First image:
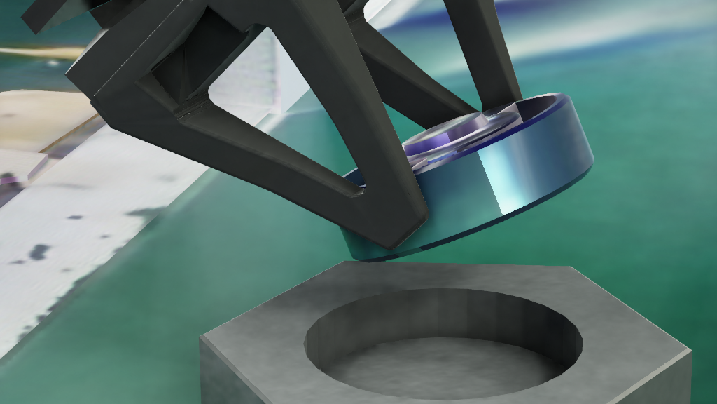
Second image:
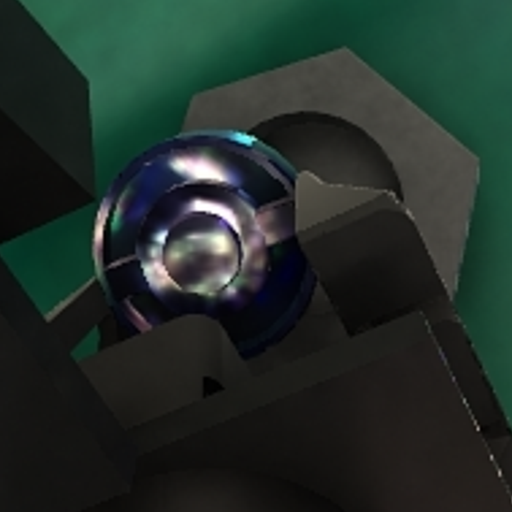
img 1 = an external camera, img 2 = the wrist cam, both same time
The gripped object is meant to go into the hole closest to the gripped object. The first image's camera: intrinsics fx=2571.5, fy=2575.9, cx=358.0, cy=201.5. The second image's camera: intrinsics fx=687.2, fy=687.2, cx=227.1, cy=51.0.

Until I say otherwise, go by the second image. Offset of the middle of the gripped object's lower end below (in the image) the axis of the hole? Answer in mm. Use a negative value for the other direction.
11

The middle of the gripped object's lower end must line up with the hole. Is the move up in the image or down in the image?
up

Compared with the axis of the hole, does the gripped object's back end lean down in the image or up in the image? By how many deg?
23 degrees down

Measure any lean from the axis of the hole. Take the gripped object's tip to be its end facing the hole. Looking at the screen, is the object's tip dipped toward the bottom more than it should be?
No

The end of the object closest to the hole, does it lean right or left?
It leans left.

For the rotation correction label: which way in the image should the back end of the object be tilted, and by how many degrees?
Left, 7°
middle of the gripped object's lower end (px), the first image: (474, 212)
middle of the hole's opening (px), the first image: (443, 341)
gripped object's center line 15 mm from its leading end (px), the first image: (452, 157)
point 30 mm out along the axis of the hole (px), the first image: (442, 226)
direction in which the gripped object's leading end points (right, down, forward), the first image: [0.38, 0.92, 0.13]
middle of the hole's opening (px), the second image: (300, 207)
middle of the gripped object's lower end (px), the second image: (214, 234)
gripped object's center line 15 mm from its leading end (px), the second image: (205, 247)
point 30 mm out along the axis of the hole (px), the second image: (279, 188)
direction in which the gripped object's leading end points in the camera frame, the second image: [0.15, 0.01, 0.99]
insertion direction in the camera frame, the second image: [0.30, 0.39, 0.87]
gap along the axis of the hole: 24 mm
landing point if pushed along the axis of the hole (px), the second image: (237, 245)
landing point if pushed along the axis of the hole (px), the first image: (474, 303)

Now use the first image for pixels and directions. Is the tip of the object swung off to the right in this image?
Yes.
